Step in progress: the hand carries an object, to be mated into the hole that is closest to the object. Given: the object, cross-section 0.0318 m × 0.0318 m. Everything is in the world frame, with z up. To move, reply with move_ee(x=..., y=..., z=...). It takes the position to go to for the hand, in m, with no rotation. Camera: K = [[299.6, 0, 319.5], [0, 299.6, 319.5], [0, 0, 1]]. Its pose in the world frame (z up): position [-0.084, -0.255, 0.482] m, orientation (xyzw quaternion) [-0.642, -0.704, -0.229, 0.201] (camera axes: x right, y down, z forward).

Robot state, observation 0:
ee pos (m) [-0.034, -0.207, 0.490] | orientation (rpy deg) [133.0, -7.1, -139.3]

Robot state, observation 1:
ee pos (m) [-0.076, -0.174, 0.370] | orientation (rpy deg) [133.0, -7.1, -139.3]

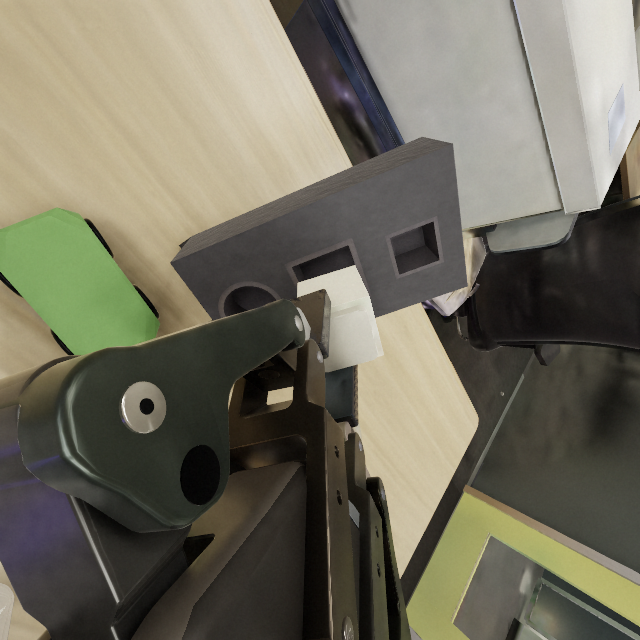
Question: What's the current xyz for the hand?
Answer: [-0.076, -0.174, 0.370]
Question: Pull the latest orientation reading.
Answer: [133.0, -7.1, -139.3]
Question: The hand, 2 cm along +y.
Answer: move_ee(x=-0.076, y=-0.154, z=0.370)
